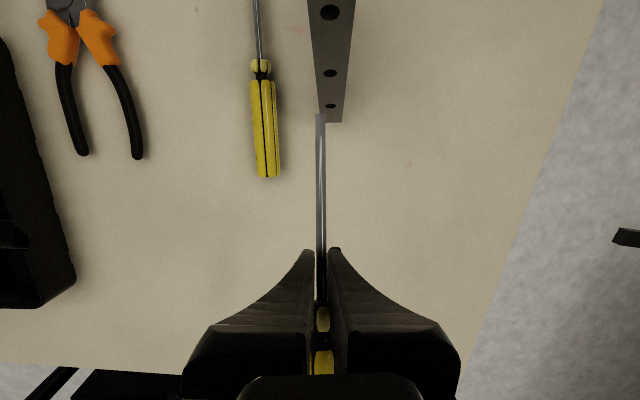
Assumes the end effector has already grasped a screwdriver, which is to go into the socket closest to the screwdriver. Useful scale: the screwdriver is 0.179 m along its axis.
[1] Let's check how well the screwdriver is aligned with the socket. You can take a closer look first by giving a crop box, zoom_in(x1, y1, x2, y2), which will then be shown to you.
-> zoom_in(260, 60, 390, 190)
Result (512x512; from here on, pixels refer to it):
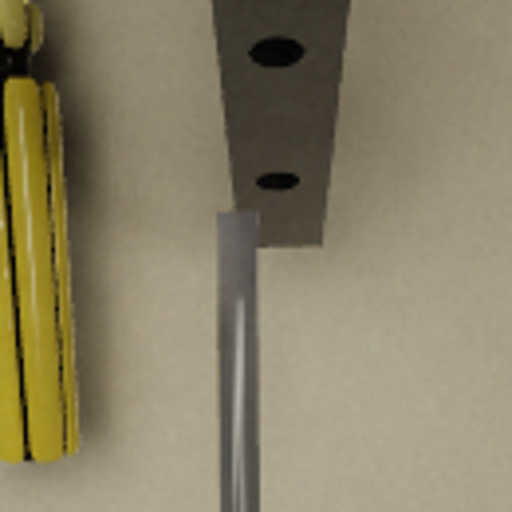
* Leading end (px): (237, 212)
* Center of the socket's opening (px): (276, 53)
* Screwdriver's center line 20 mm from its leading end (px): (238, 372)
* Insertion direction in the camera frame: [-0.01, -1.00, 0.06]
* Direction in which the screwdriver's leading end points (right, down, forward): [-0.01, -1.00, 0.04]
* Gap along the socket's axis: 17.3 mm
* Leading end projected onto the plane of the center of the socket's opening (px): (235, 77)
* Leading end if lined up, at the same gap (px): (279, 194)
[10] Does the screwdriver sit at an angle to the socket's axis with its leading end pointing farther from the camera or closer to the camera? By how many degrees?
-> 1 deg closer
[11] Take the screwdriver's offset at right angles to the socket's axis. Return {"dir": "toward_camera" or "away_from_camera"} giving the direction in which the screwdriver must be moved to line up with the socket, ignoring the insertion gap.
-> {"dir": "toward_camera"}
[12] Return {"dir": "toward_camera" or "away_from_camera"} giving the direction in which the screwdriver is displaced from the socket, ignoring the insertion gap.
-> {"dir": "away_from_camera"}
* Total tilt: 1 deg
